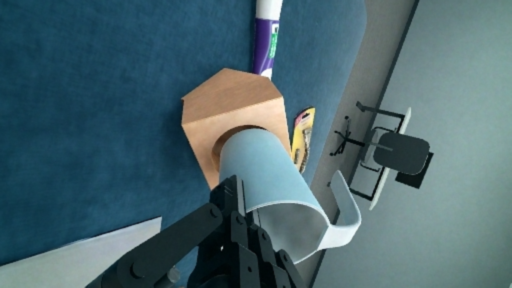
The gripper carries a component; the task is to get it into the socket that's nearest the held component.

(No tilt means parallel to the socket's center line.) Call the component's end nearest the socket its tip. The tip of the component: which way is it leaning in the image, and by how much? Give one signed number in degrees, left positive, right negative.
-2°
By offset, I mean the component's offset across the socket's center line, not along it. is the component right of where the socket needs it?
yes
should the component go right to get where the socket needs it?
no
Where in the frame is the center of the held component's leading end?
[251, 154]
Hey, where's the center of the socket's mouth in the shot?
[245, 154]
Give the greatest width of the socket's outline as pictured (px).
68
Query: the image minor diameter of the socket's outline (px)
54
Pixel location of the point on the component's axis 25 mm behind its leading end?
[255, 170]
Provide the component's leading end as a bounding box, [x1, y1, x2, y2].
[220, 127, 281, 178]
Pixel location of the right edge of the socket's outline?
[278, 144]
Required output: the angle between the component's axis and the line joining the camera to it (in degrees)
38
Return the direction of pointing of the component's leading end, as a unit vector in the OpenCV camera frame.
[-0.17, -0.56, 0.81]
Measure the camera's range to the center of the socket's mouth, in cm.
25.1 cm
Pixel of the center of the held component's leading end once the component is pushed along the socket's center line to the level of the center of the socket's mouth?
[251, 153]
